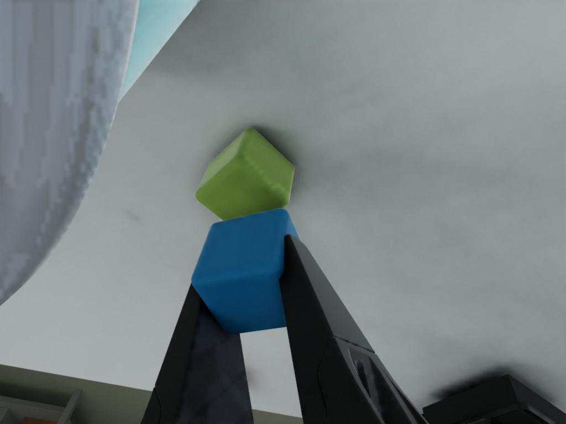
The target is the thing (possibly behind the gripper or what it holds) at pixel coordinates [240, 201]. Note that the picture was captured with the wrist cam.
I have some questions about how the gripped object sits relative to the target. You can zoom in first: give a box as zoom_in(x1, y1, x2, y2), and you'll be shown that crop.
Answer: zoom_in(130, 70, 400, 340)
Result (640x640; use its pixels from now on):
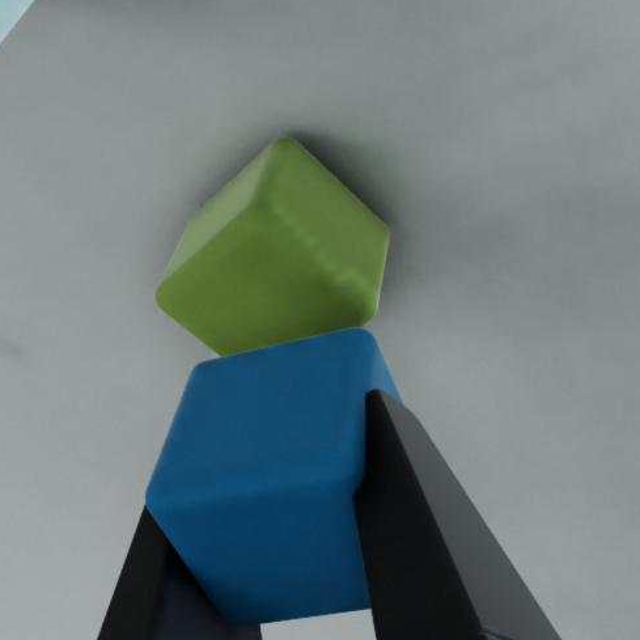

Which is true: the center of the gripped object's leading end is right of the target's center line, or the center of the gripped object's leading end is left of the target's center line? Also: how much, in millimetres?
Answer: Right, 11 mm

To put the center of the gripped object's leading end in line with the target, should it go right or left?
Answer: Left

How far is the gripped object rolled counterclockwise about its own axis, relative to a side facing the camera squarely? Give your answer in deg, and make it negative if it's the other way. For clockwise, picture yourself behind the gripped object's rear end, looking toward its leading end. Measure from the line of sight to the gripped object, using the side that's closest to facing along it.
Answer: 30

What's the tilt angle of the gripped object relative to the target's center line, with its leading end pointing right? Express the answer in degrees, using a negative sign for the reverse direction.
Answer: -1

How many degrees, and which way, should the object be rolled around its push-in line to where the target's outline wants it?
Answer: 25° counterclockwise.

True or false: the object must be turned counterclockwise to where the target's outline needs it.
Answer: True

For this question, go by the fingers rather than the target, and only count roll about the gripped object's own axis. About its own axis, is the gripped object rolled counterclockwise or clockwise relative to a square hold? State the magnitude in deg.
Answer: Clockwise, 12°

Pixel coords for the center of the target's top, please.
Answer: [261, 312]

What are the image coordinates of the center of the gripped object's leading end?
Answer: [312, 407]

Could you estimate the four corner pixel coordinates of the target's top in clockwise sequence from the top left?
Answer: [148, 305], [255, 210], [377, 319], [267, 399]

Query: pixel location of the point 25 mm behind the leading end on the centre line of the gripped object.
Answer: [283, 549]

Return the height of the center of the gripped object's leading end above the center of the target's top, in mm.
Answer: 18 mm

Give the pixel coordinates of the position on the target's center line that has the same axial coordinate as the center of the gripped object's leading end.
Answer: [236, 389]
